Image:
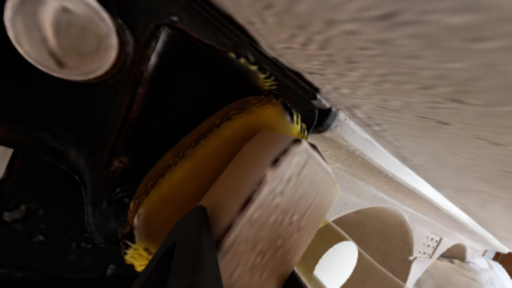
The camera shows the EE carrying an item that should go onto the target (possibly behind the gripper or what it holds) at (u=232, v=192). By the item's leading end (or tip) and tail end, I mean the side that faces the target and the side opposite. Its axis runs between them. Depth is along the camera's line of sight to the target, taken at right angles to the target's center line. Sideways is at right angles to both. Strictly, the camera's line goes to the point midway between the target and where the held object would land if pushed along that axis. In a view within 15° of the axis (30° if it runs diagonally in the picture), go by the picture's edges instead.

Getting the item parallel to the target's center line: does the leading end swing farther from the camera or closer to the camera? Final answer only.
closer
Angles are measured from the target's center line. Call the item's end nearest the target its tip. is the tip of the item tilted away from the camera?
yes
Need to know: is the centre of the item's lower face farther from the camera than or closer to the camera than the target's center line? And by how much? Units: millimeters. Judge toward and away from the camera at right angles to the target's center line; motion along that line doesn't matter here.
farther, 8.7 mm
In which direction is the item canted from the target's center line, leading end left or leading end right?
left
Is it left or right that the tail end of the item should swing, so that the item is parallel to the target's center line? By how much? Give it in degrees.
left, 4°
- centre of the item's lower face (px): (243, 209)
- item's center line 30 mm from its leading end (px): (272, 249)
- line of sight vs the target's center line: 34°
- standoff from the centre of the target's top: 5.7 mm
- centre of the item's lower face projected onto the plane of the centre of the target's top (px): (239, 203)
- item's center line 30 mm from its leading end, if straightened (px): (268, 255)
